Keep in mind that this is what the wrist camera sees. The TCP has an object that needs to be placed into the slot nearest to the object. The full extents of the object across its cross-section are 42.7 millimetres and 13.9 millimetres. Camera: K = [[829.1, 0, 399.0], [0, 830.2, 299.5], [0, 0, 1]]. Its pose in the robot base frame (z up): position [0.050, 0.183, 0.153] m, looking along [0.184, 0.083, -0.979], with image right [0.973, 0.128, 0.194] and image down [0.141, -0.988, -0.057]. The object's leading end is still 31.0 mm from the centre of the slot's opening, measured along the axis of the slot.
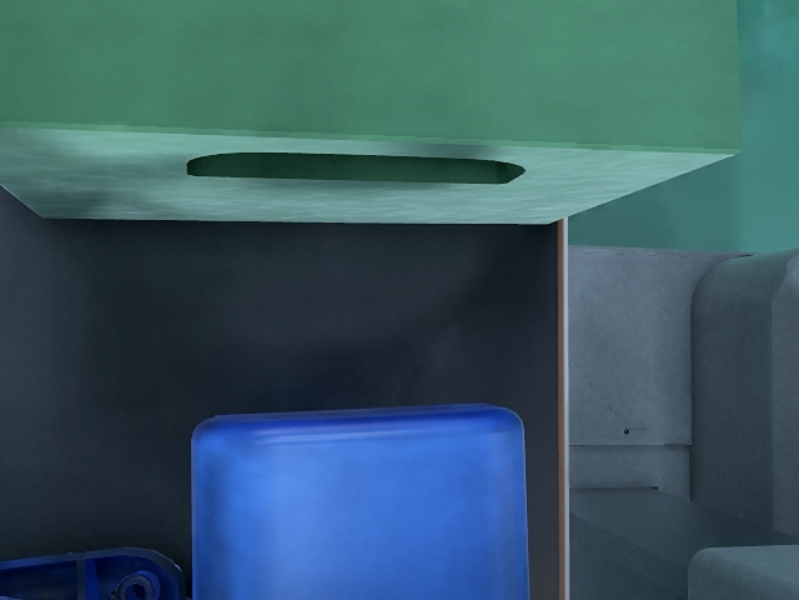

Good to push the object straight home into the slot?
Not yet. Twist the object 4° counterclockwise, as seen from its rear end. Then guide it straight in.
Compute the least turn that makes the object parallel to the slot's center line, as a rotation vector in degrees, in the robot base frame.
[0, 0, 0]
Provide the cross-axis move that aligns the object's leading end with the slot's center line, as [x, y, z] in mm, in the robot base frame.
[-0.1, 0.0, -0.2]
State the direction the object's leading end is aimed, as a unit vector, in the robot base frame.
[-0.15, 0.99, -0.01]
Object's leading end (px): [367, 411]
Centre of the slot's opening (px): [363, 168]
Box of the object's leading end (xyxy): [196, 402, 518, 421]
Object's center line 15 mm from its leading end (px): [370, 532]
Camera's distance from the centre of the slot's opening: 10.8 cm
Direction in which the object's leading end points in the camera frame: [-0.03, -1.00, 0.06]
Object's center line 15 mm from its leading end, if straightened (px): [369, 532]
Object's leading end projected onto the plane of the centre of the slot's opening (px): [363, 168]
